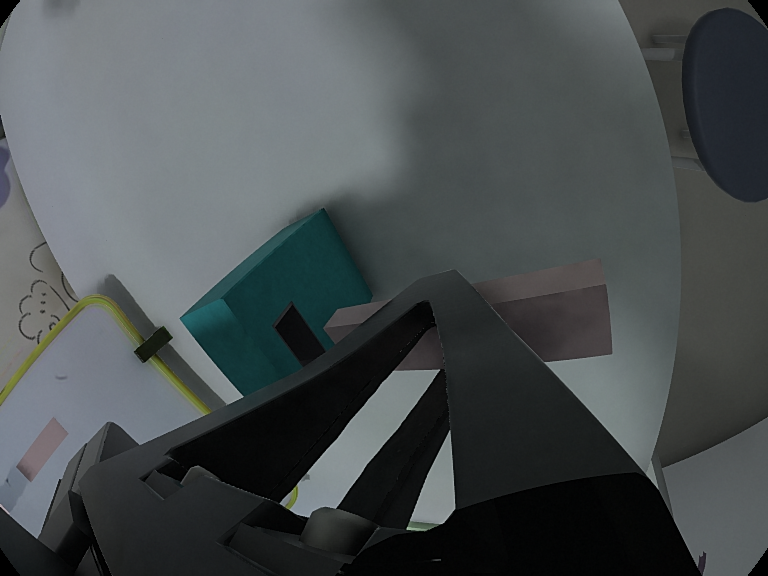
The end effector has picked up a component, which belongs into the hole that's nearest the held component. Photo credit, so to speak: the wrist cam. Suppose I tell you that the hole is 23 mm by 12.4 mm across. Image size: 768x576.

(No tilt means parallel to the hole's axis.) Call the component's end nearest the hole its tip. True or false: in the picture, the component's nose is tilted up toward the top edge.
True

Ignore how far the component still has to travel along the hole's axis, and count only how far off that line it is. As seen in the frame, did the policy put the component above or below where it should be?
Below

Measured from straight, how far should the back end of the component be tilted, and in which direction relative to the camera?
13°, away from the camera

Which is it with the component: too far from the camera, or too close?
Too far from the camera, 7 mm.

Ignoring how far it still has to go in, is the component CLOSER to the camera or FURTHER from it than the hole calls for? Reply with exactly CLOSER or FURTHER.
FURTHER
